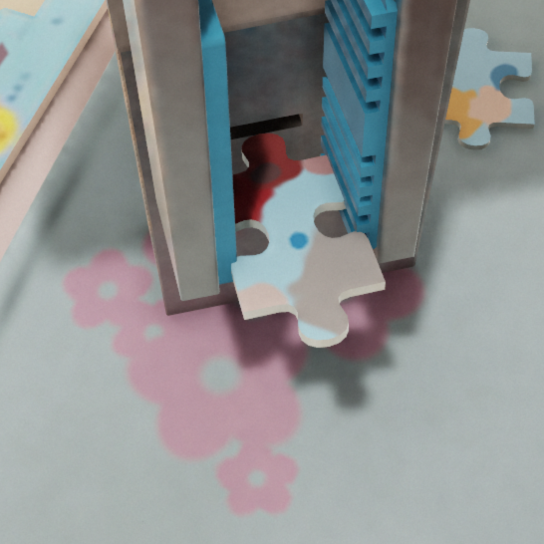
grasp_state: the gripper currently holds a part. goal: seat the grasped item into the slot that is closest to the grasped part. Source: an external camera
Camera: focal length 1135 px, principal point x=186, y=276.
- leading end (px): x=259, y=137
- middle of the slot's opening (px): x=237, y=132
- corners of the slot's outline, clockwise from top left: x=170, y=138, x=302, y=113, x=302, y=125, x=172, y=151
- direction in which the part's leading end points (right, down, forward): [-0.19, -0.76, 0.62]
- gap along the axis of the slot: 4.6 mm
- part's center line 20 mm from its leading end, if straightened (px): x=287, y=240
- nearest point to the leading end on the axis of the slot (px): x=243, y=153
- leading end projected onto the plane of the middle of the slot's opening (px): x=253, y=115
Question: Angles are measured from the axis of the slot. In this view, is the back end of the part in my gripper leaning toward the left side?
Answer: No
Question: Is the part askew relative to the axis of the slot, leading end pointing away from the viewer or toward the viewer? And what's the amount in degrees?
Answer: 9° away
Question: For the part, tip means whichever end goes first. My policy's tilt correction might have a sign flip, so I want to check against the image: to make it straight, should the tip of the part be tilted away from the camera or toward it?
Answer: The tip should be tilted toward the camera.
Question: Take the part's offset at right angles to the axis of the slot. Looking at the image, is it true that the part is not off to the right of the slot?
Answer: No
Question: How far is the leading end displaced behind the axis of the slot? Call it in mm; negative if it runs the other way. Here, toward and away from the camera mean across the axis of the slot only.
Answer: -3.2
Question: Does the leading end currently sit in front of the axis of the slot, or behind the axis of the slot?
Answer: in front
